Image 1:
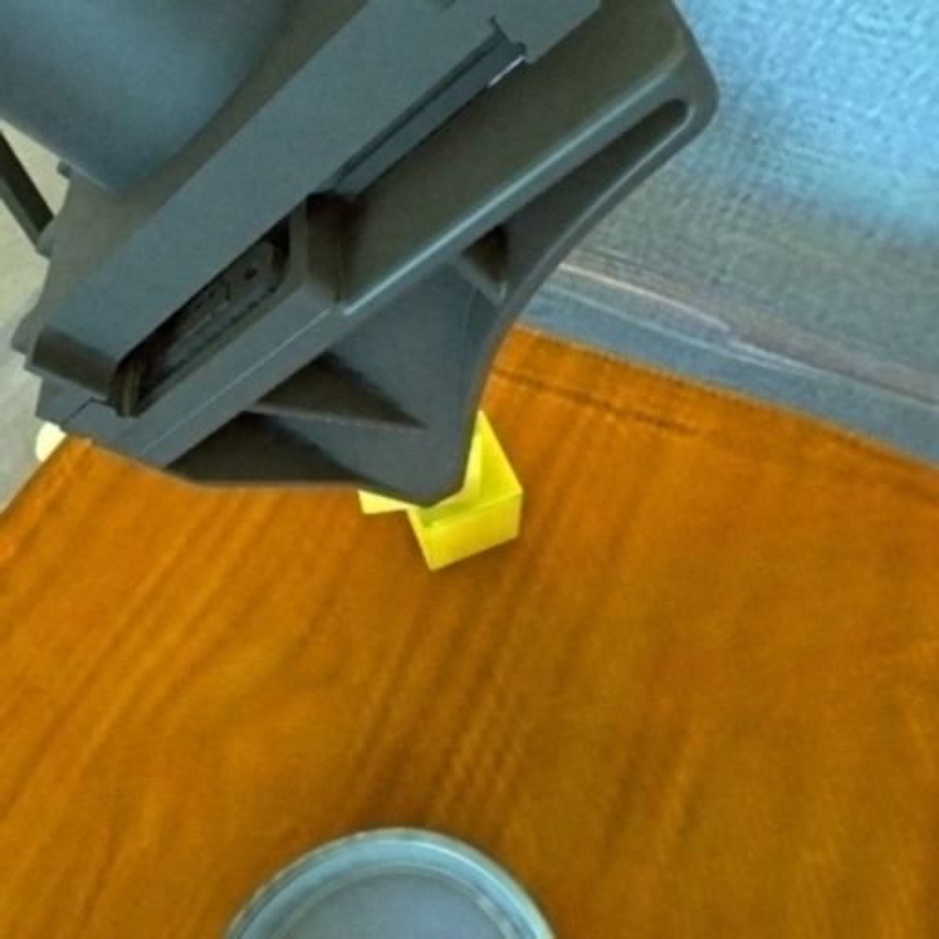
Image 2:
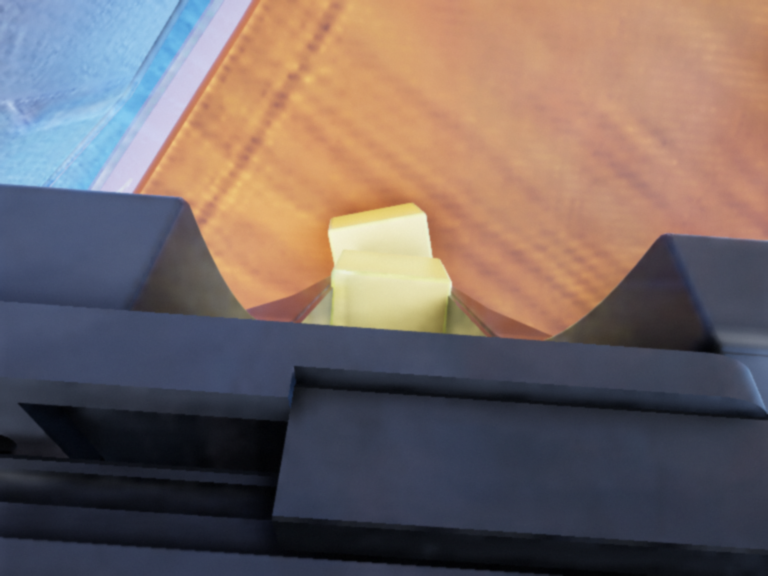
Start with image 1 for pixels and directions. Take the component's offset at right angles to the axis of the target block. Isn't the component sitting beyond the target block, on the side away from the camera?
No
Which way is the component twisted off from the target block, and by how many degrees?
Clockwise, 15°
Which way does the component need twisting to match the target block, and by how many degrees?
Counterclockwise, 15°
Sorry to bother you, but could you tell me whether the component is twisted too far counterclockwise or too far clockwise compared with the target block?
Clockwise
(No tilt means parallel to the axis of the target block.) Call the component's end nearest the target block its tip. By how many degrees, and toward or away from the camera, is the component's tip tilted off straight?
4 degrees, toward the camera.
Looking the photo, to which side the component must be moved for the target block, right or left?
Right
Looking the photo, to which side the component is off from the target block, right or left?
Left
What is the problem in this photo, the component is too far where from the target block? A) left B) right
A
